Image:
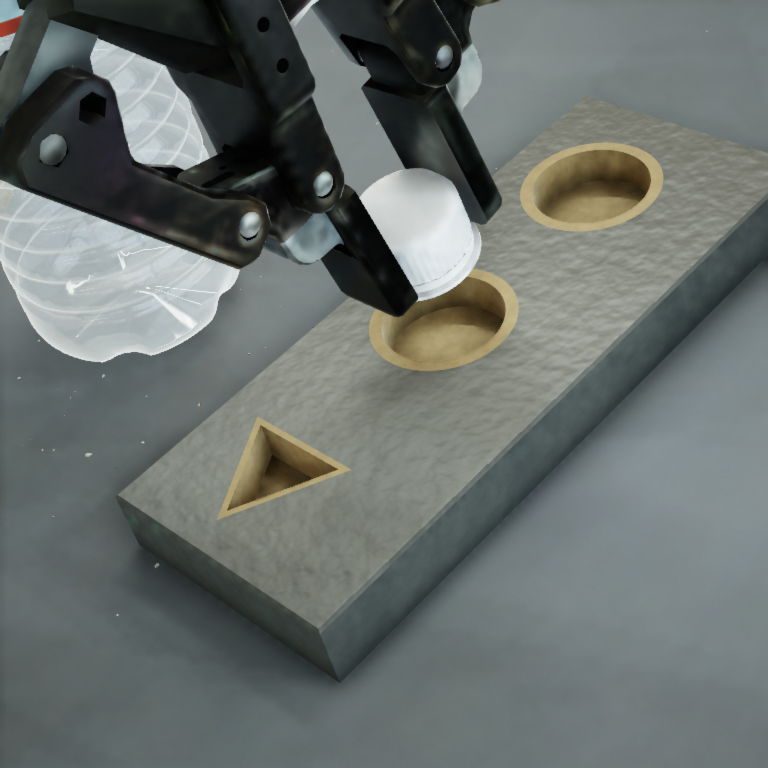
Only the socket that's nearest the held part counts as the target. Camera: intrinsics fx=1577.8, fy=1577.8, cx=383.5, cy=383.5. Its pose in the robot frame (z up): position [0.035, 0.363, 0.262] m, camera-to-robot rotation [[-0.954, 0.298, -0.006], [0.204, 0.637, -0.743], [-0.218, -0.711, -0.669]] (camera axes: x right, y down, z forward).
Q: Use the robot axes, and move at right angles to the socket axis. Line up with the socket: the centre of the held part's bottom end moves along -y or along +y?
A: +y
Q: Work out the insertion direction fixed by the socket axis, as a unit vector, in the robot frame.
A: [0.00, 0.00, -1.00]
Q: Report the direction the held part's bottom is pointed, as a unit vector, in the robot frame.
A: [-0.14, -0.14, -0.98]
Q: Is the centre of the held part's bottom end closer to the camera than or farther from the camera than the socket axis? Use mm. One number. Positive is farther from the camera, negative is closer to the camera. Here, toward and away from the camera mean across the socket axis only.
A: 1
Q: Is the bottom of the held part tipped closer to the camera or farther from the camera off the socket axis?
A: farther
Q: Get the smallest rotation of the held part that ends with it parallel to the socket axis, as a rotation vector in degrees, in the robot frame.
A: [8, -8, 0]
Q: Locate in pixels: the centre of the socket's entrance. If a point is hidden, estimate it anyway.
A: (443, 317)
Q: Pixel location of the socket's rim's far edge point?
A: (433, 279)
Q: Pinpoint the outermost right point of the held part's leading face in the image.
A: (480, 235)
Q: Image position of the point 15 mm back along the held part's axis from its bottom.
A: (404, 212)
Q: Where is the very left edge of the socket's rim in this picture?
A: (382, 333)
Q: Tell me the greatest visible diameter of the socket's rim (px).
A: 127 px
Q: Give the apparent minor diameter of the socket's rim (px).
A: 81 px
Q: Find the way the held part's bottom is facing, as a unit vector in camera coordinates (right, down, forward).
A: [0.32, 0.57, 0.76]
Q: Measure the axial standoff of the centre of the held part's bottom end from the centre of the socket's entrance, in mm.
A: 18 mm
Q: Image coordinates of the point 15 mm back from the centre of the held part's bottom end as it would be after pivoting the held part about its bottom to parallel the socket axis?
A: (410, 204)
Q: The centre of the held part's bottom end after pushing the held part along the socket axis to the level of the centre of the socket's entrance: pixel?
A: (439, 314)
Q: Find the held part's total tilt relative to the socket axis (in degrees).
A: 11.2°
